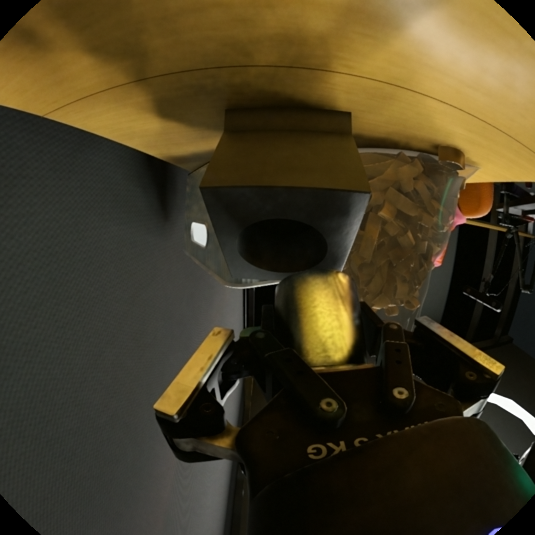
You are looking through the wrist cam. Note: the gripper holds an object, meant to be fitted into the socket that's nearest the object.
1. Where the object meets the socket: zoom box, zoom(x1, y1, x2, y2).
zoom(180, 180, 440, 440)
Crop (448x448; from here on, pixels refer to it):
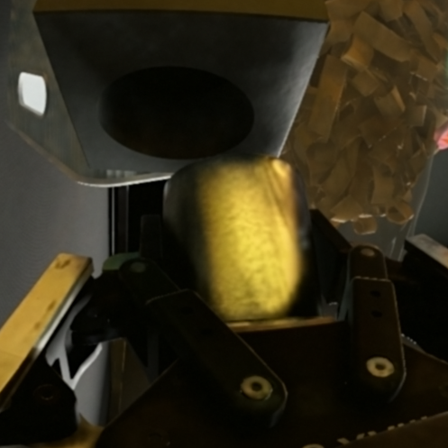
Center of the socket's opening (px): (175, 120)
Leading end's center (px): (233, 183)
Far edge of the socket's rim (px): (178, 159)
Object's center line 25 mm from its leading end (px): (237, 243)
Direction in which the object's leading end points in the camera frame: [0.01, -0.88, 0.48]
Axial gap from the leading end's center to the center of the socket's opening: 14 mm
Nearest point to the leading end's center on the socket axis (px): (172, 152)
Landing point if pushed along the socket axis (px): (233, 154)
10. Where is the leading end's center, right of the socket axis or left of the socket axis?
Right
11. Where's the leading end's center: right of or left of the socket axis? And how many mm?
23 mm right
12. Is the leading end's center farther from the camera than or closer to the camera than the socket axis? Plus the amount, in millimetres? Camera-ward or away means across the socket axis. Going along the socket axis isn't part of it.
24 mm farther
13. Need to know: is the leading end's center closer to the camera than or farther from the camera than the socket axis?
Farther
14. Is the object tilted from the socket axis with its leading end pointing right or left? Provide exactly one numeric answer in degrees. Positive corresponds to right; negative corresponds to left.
-4
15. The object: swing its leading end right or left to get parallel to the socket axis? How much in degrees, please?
4° right
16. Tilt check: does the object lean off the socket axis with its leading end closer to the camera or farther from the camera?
Closer
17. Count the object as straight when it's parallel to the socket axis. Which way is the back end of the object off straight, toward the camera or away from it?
Away from the camera, by 2°.
